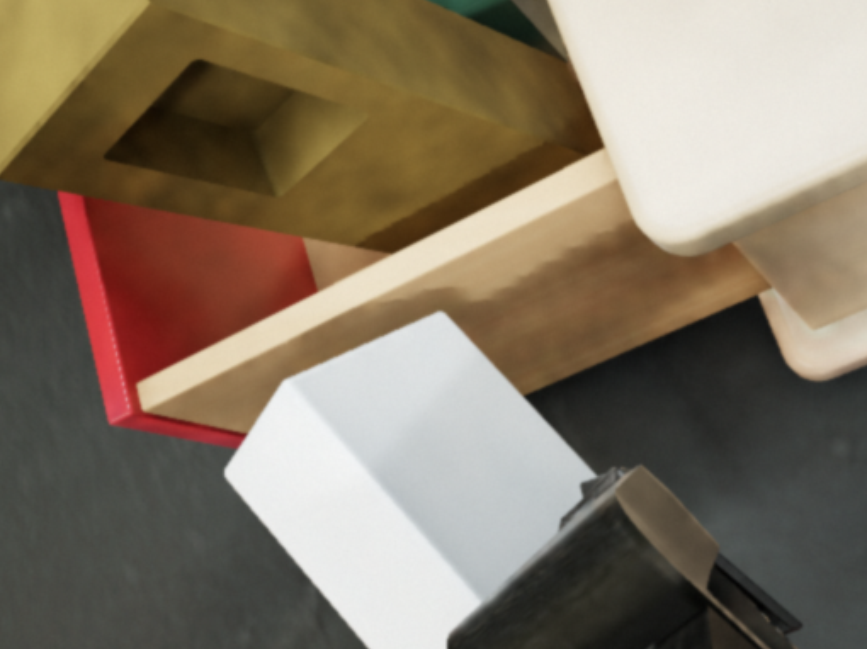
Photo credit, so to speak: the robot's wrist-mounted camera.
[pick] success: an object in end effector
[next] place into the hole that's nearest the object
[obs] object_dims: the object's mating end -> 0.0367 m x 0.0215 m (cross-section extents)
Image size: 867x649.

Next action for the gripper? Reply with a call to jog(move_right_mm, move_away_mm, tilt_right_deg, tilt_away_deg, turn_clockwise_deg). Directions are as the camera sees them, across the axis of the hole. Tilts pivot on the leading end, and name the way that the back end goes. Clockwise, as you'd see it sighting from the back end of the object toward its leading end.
jog(1.5, 3.4, -19, -5, 11)

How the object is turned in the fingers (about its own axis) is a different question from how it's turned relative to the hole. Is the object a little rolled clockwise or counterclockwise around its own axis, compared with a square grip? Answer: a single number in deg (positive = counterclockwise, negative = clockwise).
18
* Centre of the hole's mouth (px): [242, 135]
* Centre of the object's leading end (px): [335, 387]
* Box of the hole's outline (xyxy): [100, 57, 372, 198]
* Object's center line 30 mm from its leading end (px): [473, 543]
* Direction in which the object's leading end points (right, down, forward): [-0.65, -0.72, 0.24]
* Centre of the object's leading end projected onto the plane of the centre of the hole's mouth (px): [229, 127]
